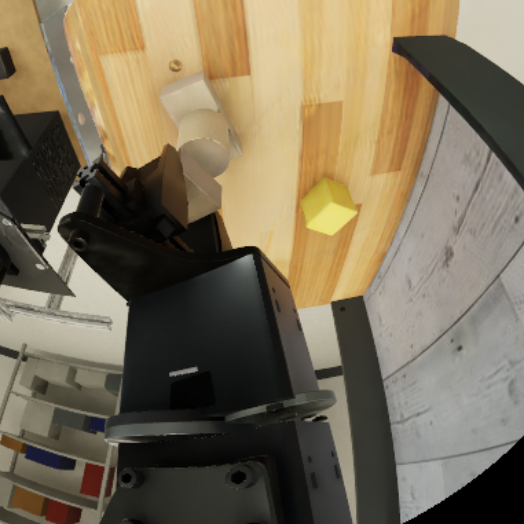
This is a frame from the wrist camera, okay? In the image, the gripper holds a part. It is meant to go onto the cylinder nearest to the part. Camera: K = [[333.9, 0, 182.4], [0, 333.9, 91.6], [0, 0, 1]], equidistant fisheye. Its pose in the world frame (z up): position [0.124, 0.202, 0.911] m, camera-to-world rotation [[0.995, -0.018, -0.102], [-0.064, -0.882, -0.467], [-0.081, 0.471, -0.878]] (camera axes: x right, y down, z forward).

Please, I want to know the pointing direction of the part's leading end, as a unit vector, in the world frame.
[0.03, -0.01, -1.00]
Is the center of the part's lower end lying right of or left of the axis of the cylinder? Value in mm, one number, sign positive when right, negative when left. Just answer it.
-10.9
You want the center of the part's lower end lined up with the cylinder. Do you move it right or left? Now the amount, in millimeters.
right, 10.9 mm
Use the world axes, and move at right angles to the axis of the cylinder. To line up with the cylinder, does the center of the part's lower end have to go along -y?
yes
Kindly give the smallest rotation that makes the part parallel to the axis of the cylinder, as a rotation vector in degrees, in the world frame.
[0, 2, 0]
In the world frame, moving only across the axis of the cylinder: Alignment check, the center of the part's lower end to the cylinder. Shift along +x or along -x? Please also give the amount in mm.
+x, 10.4 mm
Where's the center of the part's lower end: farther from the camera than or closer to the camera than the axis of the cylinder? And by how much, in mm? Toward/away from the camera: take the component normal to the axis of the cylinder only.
closer, 3.0 mm
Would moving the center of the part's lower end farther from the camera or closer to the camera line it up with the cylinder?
farther
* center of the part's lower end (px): [178, 181]
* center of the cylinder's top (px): [202, 160]
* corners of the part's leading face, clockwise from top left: [135, 176], [182, 147], [223, 186], [175, 210]
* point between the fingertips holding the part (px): [174, 190]
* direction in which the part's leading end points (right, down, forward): [0.11, -0.47, 0.88]
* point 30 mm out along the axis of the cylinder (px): [200, 200]
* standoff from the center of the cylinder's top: 21.6 mm
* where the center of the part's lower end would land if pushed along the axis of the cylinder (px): [182, 154]
